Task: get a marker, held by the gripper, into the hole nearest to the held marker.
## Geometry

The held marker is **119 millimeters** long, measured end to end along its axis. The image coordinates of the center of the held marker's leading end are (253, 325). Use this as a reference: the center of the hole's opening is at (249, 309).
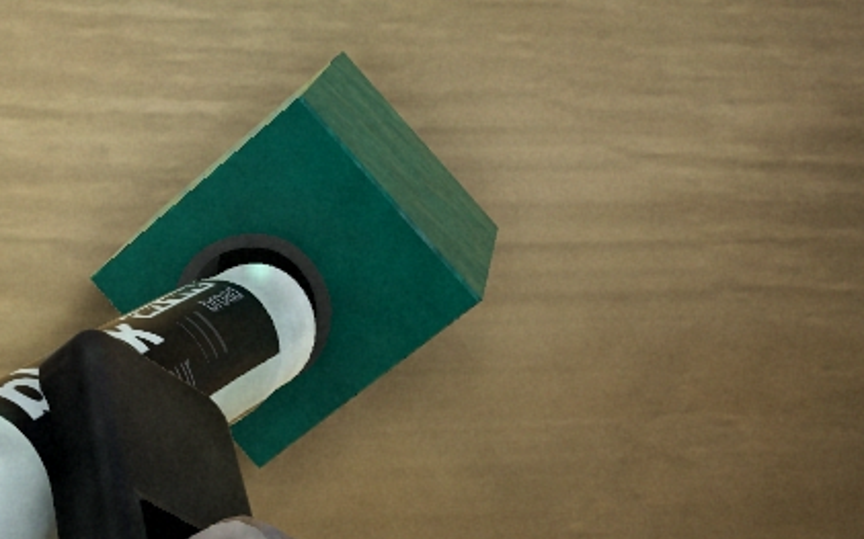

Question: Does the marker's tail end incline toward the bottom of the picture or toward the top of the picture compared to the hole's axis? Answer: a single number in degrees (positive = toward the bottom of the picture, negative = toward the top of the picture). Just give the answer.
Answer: -9
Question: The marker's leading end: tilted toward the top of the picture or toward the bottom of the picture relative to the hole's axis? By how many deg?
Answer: 9° down
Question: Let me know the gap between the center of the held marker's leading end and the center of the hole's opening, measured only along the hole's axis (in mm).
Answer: 9.8
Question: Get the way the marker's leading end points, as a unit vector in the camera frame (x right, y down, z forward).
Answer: [0.33, -0.07, 0.94]
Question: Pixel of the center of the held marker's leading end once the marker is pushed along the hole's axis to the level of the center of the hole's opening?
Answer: (268, 301)
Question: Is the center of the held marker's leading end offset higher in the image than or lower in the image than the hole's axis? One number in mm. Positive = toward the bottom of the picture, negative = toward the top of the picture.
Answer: -1.5
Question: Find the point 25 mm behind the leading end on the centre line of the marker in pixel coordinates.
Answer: (191, 362)
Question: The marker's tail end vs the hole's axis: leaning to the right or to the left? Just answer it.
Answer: Left
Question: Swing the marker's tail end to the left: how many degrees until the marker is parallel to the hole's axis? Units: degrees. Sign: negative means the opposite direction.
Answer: -6
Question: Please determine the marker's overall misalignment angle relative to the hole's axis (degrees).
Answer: 11
